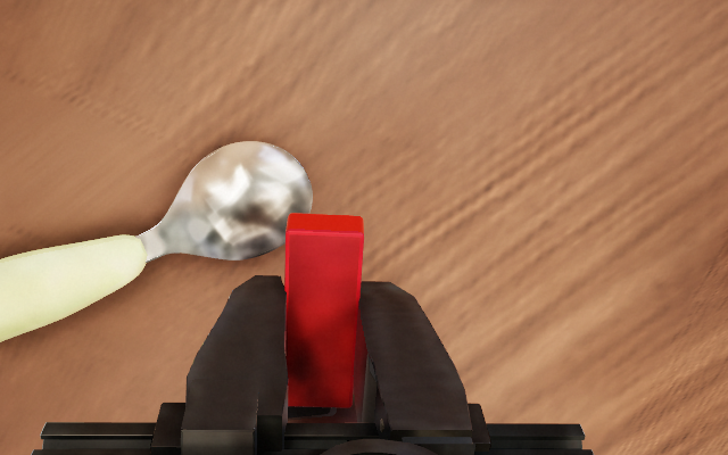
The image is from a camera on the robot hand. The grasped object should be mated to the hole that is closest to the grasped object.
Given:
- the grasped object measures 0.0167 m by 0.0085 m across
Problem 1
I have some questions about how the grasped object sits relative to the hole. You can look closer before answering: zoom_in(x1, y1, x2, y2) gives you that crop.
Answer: zoom_in(160, 165, 450, 455)
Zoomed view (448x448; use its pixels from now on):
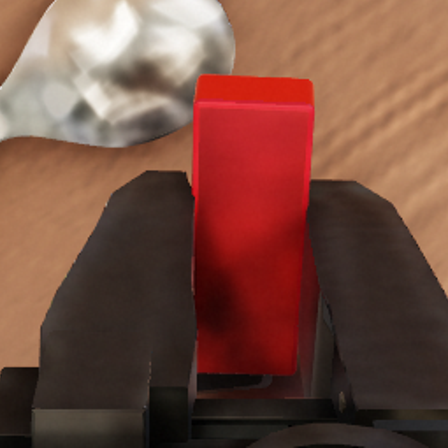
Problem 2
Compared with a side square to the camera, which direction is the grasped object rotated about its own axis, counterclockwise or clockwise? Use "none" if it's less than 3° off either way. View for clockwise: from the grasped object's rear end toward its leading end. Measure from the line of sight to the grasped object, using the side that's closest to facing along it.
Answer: none
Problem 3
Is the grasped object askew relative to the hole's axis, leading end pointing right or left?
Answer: left
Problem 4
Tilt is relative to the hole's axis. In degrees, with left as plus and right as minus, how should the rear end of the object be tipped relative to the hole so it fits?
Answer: +12°
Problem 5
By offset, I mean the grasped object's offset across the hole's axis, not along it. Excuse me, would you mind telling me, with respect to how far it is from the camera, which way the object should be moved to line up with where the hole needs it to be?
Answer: Farther from the camera
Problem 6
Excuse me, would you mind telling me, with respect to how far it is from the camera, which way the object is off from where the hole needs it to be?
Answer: Too near the camera
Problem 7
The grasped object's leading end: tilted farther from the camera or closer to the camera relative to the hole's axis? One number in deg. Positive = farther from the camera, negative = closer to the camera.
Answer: 10
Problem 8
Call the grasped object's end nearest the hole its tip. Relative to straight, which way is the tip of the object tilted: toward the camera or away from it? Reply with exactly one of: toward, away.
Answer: away
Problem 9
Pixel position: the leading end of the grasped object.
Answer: [243, 357]
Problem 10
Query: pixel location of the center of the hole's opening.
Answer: [207, 369]
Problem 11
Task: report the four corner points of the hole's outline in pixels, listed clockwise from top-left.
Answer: [157, 355], [268, 343], [261, 384], [144, 397]
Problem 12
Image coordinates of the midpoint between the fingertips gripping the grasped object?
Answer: [247, 239]
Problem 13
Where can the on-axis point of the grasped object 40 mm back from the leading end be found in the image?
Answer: [253, 143]
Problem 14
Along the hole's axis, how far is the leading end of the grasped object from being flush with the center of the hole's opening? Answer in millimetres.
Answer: 2.6 mm
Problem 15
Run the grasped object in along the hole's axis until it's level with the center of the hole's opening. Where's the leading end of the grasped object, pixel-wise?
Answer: [246, 371]
